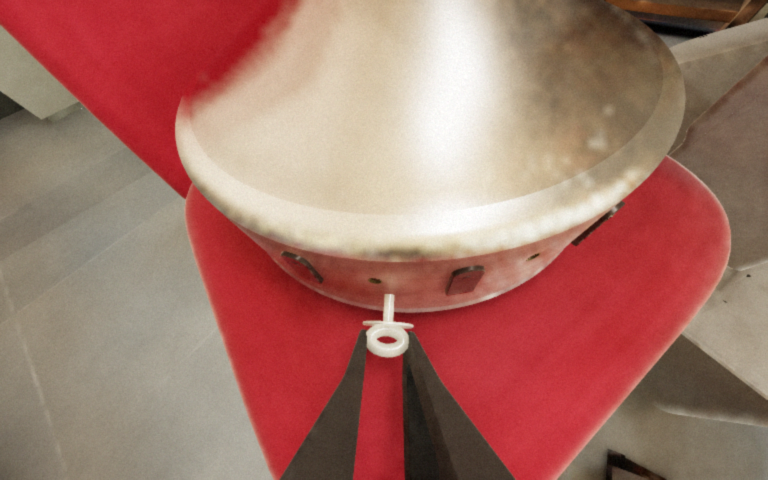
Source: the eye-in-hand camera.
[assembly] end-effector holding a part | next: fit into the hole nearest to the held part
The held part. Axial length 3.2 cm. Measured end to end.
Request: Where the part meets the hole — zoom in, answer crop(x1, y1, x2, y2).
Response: crop(330, 240, 430, 340)
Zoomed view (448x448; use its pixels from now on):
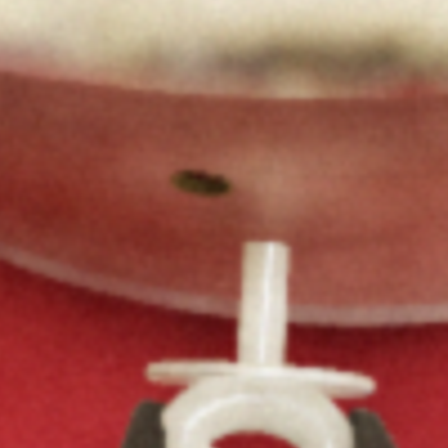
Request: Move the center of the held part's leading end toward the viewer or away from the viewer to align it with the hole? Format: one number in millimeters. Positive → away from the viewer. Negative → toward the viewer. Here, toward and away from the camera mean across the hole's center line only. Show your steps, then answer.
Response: Leading end at (266, 245), hole at (201, 185)
Gap along the axis ≈ 3.5 mm
Pushed straight in, it lands at (270, 218)
Its miss has a component of 22.9 px away from the viewer
Scale that way ≈ 2.58 px/mm
Offset = 22.9 / 2.58 = 8.9 mm
So: -8.9
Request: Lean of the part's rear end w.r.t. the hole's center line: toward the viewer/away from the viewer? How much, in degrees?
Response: Away, 6°
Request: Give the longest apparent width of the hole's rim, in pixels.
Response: 52 px
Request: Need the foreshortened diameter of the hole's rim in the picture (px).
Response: 17 px
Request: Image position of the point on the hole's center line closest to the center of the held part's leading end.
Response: (197, 213)
